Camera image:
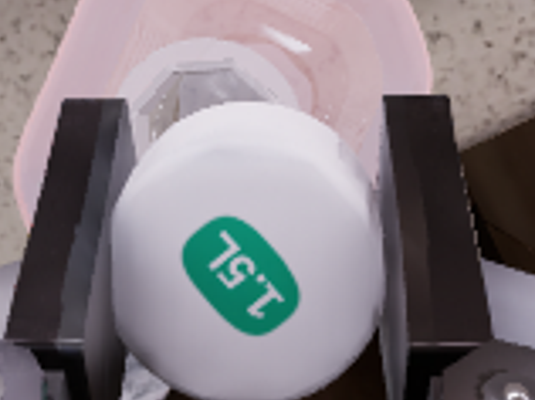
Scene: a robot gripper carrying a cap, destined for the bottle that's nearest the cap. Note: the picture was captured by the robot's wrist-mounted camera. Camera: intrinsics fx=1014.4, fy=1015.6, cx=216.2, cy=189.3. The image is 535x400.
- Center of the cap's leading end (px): (251, 227)
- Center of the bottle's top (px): (206, 140)
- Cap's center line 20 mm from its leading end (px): (243, 275)
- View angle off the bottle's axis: 4°

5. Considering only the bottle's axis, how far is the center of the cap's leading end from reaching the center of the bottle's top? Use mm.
Hard to tell when looking along the axis: probably 20 to 36 mm. A look from the side would help.
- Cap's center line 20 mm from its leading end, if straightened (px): (248, 253)
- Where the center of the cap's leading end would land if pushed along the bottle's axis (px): (253, 202)
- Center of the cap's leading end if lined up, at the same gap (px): (192, 151)

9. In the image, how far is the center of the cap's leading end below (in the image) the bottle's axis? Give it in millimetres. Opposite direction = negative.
9

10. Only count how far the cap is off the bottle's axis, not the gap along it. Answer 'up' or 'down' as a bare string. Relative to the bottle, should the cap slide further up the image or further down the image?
up

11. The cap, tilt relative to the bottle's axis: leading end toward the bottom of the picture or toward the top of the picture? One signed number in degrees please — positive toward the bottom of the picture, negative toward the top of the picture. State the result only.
-7

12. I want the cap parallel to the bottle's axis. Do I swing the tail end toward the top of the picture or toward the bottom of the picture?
Up
